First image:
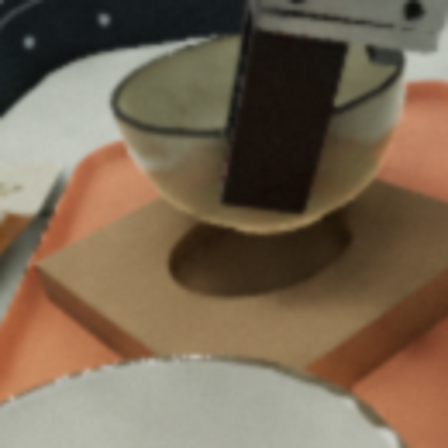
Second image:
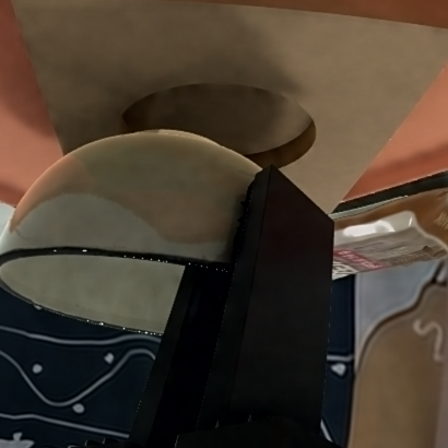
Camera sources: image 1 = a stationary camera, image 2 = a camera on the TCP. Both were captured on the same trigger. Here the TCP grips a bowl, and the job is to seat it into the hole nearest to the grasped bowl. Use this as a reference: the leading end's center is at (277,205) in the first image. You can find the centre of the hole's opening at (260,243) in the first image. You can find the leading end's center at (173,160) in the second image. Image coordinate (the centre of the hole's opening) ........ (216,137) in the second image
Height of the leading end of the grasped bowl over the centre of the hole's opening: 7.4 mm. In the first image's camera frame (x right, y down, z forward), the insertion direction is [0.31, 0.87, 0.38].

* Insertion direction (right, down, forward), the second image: [0.05, -0.91, 0.41]
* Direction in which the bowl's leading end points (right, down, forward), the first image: [0.24, 0.89, 0.39]
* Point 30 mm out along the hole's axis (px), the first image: (243,176)
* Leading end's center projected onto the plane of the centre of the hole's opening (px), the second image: (174,142)
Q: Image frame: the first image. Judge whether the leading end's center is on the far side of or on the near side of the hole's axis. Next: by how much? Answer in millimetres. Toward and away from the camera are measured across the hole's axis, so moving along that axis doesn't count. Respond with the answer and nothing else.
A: Far side, 13.7 mm
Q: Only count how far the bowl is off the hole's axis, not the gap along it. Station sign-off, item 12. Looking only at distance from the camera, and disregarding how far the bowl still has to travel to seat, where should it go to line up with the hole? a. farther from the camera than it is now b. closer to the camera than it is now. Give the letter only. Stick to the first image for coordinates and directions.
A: b
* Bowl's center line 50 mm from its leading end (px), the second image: (156,286)
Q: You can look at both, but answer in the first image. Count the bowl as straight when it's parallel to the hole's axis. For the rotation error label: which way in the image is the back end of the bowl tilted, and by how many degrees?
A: Right, 4°
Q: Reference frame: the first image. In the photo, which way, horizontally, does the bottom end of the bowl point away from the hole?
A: Left
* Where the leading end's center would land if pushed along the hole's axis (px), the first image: (280,221)
